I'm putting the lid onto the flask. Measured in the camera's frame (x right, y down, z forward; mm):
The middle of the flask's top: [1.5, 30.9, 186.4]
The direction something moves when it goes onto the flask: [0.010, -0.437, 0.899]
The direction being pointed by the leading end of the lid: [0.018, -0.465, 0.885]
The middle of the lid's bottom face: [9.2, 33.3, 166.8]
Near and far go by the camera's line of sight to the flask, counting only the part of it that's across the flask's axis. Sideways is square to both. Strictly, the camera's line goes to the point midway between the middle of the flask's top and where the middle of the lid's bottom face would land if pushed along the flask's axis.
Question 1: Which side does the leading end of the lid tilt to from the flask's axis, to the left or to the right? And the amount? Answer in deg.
1° right
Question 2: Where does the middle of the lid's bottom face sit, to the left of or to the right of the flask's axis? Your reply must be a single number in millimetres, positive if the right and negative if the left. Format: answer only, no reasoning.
8.1
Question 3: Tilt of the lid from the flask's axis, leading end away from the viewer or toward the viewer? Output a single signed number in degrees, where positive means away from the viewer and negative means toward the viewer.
-2
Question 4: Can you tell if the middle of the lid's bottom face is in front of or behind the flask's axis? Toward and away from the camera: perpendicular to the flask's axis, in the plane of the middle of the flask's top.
In front
